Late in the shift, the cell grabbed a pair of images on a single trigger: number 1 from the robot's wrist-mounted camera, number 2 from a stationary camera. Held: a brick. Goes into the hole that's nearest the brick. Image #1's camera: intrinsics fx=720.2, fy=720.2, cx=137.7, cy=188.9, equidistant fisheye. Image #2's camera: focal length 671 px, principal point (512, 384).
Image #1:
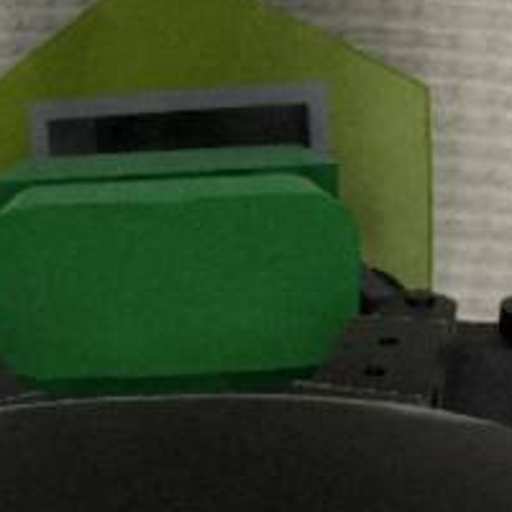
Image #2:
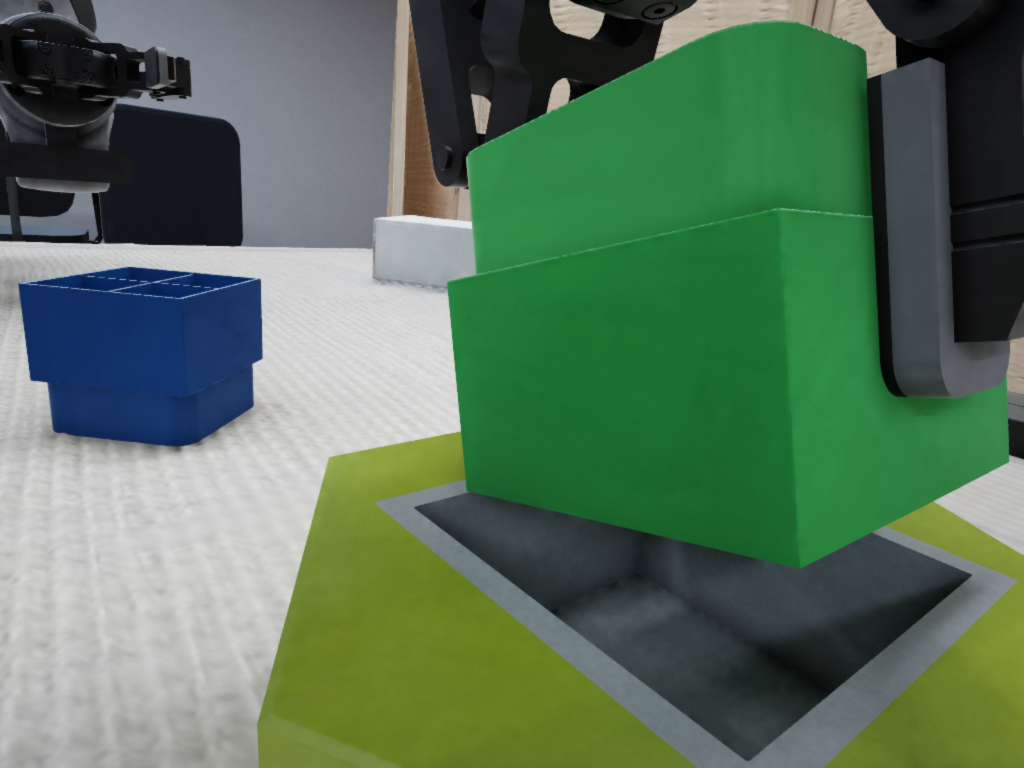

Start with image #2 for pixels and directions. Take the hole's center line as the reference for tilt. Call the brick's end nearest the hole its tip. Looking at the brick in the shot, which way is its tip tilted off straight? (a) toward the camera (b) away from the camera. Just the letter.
a
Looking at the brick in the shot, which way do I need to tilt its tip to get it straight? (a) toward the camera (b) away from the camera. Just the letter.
b
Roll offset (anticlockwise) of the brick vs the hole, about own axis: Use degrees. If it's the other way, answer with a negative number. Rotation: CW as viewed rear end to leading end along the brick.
-1
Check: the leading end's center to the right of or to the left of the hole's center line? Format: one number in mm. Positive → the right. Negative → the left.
4.5
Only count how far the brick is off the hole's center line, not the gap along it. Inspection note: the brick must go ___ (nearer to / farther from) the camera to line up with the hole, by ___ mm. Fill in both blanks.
Nearer to, 5.6 mm
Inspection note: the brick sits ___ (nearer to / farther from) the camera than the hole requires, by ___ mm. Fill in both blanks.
Farther from, 5.6 mm
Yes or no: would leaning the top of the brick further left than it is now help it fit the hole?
no
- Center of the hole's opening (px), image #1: (180, 243)
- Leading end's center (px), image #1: (168, 283)
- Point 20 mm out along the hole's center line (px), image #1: (159, 265)
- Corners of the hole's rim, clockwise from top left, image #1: (46, 119), (307, 103), (316, 369), (71, 361)
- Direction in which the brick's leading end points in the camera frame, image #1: [0.03, -0.16, 0.99]
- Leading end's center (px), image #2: (723, 476)
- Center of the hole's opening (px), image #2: (683, 539)
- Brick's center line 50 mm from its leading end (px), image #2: (704, 174)
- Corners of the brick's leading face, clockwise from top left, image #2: (465, 490), (689, 436), (1010, 461), (800, 569)
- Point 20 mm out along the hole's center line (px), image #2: (702, 427)
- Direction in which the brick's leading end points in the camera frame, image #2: [0.08, 0.99, 0.07]
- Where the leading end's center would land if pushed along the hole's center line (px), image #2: (713, 531)
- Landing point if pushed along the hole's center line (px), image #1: (179, 272)
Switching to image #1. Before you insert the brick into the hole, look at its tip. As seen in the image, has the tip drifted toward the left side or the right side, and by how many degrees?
The left side, 15 degrees
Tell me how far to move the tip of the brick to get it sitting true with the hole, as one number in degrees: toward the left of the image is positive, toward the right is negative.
-15°
